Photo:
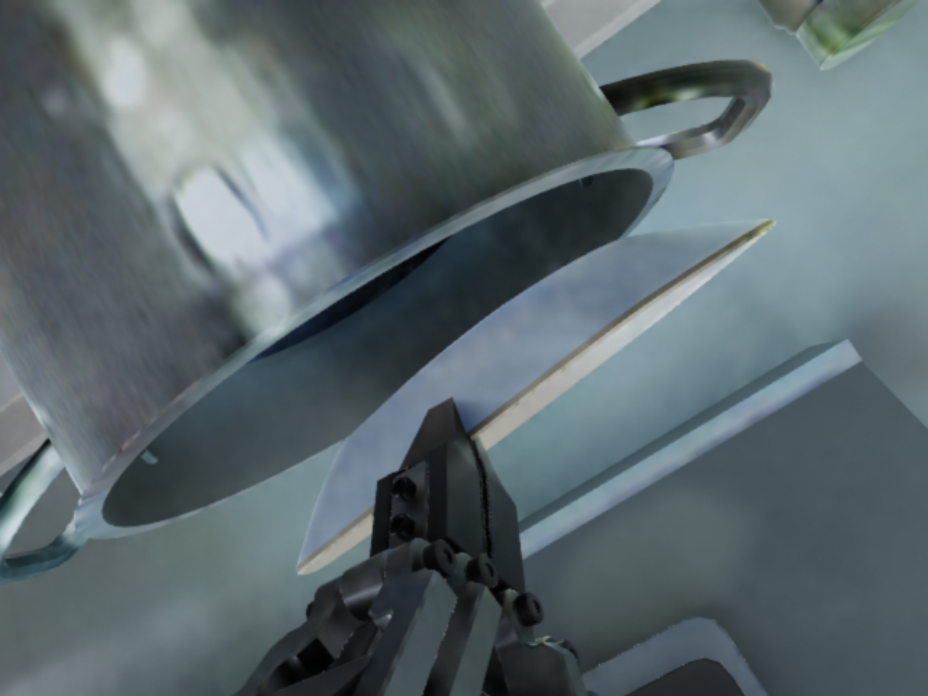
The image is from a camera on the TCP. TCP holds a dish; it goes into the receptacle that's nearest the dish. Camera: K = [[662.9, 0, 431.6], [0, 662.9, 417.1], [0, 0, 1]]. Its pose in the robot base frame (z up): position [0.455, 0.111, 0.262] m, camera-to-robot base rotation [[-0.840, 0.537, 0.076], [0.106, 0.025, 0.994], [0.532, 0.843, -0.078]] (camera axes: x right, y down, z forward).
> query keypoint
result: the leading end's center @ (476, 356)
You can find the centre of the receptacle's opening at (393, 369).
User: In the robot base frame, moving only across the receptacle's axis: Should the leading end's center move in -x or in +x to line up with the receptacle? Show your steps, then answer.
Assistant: Move right ≈ -30.8 mm, along [-1.00, 0.03, 0.00]
Move away from the camera ≈ 1.6 mm, along [0.03, 1.00, 0.00]
x: -30.8 × -1.0 + 1.6 × 0.03 = 30.8 mm
So: +x
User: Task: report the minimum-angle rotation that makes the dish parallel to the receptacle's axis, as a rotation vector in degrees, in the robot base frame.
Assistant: [-1, 5, 0]
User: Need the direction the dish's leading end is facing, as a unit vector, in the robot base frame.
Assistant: [0.08, 0.02, -1.00]
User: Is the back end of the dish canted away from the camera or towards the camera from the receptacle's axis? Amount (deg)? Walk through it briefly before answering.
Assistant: If it were straight, the dish would be seen about 83° from end-on
It's seen about 82° from end-on
Its back end leans 83 - 82 = 1° towards the camera, so its leading end points away from the camera
So: 1° towards
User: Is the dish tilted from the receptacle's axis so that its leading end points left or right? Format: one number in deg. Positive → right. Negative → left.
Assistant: -4
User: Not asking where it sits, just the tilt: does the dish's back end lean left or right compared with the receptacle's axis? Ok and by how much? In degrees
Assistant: 4° right
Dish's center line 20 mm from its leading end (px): (507, 396)
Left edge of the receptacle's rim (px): (153, 523)
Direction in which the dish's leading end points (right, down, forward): [-0.59, -0.80, 0.11]
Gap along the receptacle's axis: 13.7 mm
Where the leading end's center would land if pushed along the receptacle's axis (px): (457, 327)
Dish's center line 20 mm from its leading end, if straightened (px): (503, 398)
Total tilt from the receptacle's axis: 5°
